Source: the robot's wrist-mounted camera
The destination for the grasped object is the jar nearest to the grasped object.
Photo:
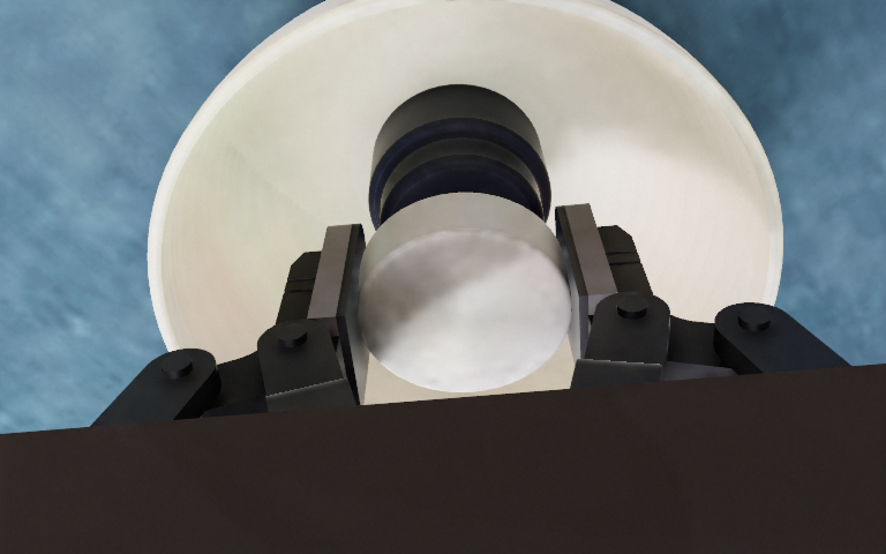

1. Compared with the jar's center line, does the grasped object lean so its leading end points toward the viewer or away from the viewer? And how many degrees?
5° toward
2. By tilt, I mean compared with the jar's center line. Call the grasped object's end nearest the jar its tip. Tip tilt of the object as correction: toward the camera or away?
As correction, the tip should be tilted 5° away from the camera.
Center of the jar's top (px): (462, 233)
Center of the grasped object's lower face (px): (462, 275)
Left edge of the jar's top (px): (380, 239)
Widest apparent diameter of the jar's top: 163 px
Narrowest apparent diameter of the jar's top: 137 px
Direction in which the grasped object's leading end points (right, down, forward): [-0.02, -0.63, 0.78]
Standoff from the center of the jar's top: 15.3 mm
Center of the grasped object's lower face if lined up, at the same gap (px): (465, 274)
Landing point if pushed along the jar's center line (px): (459, 234)
